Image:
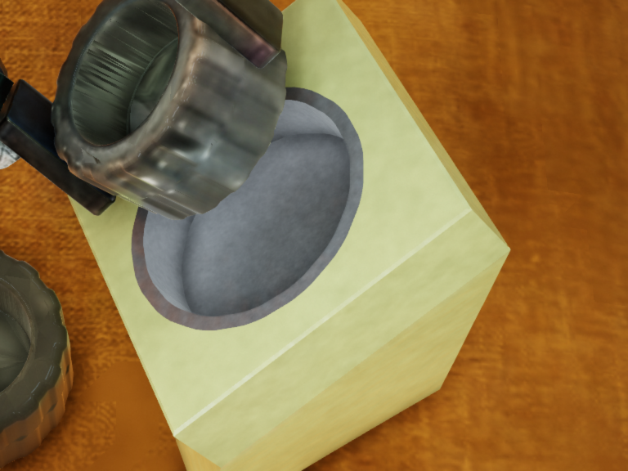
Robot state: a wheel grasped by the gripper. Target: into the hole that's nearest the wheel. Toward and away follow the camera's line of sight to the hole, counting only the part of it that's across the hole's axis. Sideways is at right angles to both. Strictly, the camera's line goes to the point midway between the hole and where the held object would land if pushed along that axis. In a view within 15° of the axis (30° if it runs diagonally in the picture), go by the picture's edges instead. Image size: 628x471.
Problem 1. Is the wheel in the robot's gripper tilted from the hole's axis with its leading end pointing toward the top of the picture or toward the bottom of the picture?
Up
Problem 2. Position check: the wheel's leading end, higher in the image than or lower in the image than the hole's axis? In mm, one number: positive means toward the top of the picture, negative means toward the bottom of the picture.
11.4
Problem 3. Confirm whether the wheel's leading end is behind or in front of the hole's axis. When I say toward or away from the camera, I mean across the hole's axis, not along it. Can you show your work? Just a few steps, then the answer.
Leading end at (207, 115), hole at (244, 205)
Gap along the axis ≈ 8.7 mm
Pushed straight in, it lands at (224, 131)
Its miss has a component of 63.6 px away from the viewer
Scale that way ≈ 2.62 px/mm
Offset = 63.6 / 2.62 = 24.3 mm
Answer: Behind
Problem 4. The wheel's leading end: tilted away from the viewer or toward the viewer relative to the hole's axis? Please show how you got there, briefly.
If it were straight, the wheel would be seen about 47° from end-on
It's seen about 54° from end-on
Its tail end leans 54 - 47 = 7° away from the viewer, so its leading end points toward the viewer
Answer: Toward
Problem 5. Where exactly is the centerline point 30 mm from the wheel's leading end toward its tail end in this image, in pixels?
(124, 71)
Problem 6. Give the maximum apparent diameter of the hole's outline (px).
243 px
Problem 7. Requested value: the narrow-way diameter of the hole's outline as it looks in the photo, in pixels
173 px
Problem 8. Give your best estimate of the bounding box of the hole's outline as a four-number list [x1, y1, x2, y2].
[143, 99, 350, 316]
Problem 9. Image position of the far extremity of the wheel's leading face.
(159, 71)
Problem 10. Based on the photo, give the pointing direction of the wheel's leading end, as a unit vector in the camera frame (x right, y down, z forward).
[0.68, 0.34, 0.65]
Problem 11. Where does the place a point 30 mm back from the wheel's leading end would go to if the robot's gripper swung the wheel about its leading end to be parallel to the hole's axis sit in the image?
(143, 57)
